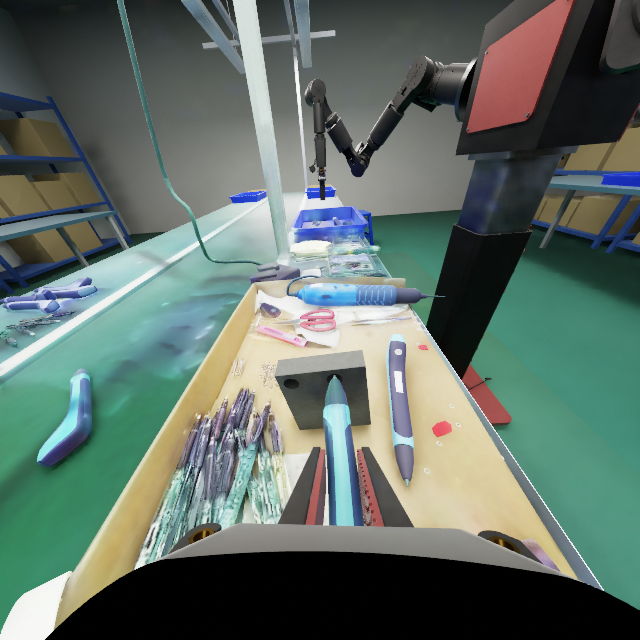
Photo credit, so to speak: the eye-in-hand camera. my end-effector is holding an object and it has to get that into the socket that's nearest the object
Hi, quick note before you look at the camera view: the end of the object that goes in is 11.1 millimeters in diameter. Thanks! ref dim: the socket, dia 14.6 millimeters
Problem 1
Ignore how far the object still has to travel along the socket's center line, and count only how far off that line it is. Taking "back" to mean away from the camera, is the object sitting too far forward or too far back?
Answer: too far forward
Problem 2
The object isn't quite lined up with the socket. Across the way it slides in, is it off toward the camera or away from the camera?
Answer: toward
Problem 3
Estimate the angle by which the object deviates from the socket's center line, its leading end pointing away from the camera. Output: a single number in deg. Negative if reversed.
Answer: -4
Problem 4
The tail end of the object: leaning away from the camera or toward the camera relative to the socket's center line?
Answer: away
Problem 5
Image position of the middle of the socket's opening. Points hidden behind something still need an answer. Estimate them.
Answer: (334, 379)
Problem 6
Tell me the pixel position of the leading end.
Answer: (334, 375)
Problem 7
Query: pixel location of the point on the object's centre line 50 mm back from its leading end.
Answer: (336, 436)
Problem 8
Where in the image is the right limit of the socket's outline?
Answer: (342, 379)
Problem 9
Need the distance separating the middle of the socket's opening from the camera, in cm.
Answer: 20.2 cm
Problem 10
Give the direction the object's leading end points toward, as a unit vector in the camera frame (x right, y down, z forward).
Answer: [0.02, -0.64, 0.77]
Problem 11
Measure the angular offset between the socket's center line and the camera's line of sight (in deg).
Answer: 51°
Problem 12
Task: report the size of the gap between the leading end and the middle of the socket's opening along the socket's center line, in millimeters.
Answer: 4 mm
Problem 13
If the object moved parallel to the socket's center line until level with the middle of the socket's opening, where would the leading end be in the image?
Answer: (334, 372)
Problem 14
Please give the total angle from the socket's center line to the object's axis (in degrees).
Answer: 4°
